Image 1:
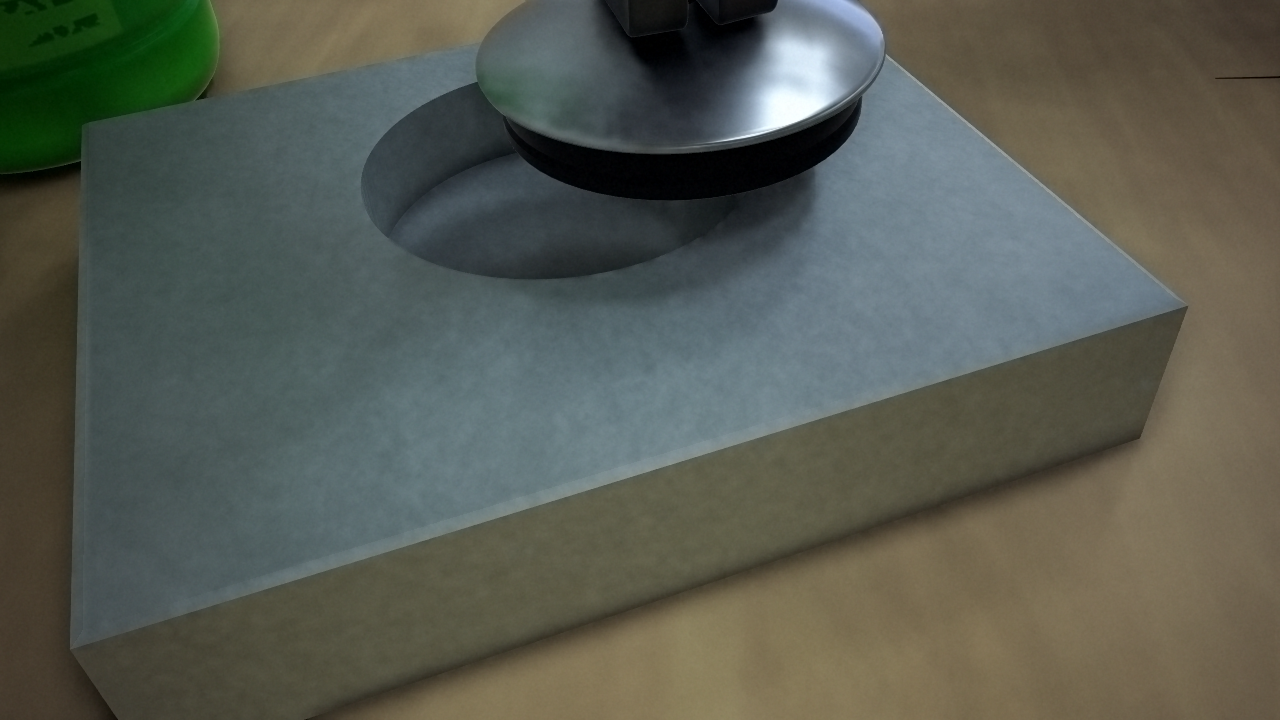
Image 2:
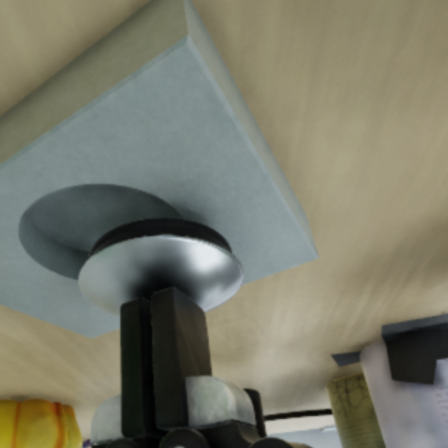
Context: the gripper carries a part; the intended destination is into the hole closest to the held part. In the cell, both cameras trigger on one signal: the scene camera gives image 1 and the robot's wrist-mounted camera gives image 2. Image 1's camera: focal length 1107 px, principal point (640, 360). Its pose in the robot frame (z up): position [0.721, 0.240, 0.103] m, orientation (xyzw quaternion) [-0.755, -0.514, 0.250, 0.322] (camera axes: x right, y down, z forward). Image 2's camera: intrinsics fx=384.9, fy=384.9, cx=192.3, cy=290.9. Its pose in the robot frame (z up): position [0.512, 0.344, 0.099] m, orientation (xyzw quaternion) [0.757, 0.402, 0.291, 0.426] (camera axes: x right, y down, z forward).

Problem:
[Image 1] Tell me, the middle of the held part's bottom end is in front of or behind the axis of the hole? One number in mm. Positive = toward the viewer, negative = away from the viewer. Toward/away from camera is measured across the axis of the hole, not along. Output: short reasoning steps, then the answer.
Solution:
Image 1: leading end at (680, 104), hole at (558, 158)
Image 2: leading end at (161, 263), hole at (107, 242)
Let g be the gap along the axis, d the offset away from image 1's camera, and s the offset to the right in image 1
s ≈ 16.8 mm
In image 1 it looks 5.3 mm out along the axis: 0.85 g + 0.52 d - 0.03 s = 5.3
In image 2 it looks 6.1 mm out along the axis: 0.81 g - 0.53 d - 0.24 s = 6.1
Solving: g = 9.6 mm, d = -4.5 mm
Answer: +4.5

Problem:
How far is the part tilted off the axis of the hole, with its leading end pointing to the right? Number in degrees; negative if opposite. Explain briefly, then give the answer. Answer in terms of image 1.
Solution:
Leading end at (680, 104)
10 mm back along its center line: (677, 31)
If it were straight, that would be at (679, 31)
The difference has a component of 1.1 px to the left
At about 8.09 px/mm, that's 1.1 / 8.09 = 0.1 mm
Its tail end leans asin(0.1 / 10) = 1° that way, so its leading end points to the right
Answer: +1

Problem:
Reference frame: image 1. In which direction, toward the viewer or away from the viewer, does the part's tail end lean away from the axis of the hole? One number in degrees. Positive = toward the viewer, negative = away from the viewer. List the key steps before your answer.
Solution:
If it were straight, the part would be seen about 61° from end-on
It's seen about 62° from end-on
Its tail end leans 62 - 61 = 1° away from the viewer, so its leading end points toward the viewer
Answer: -1
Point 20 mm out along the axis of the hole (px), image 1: (543, 21)
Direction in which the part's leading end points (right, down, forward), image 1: [0.06, 0.75, 0.66]
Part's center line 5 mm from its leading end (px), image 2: (162, 276)
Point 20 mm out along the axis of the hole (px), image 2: (107, 296)
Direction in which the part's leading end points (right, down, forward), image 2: [-0.08, -0.87, 0.48]
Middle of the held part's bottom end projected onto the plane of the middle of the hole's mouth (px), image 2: (159, 239)
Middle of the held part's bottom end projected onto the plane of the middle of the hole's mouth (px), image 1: (682, 167)
